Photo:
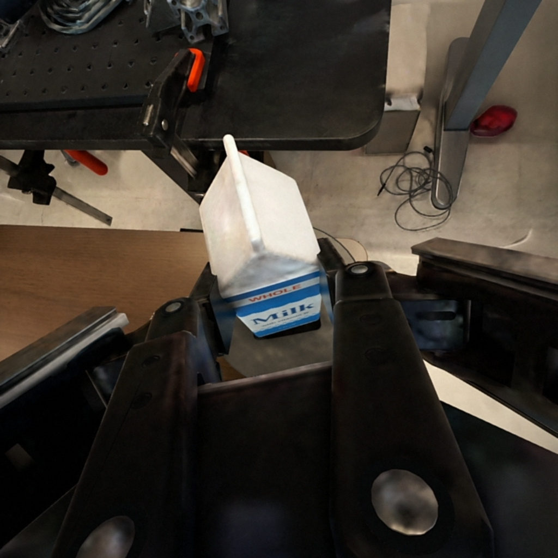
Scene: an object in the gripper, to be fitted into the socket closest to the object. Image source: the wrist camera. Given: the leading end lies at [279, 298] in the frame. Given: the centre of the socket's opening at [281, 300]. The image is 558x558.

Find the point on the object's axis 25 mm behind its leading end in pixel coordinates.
[274, 283]
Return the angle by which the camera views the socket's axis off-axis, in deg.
14°
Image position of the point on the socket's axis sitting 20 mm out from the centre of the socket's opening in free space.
[274, 295]
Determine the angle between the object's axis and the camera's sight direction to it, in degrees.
19°
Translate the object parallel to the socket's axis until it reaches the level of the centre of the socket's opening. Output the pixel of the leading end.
[282, 299]
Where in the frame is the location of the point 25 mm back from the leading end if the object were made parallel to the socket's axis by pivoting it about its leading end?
[270, 291]
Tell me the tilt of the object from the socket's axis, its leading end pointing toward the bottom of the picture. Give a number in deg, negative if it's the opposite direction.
10
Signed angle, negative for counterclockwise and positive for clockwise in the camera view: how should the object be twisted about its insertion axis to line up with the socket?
7°
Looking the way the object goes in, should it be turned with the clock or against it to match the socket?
With it
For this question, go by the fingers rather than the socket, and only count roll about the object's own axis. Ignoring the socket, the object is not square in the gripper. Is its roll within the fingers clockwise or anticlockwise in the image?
Anticlockwise
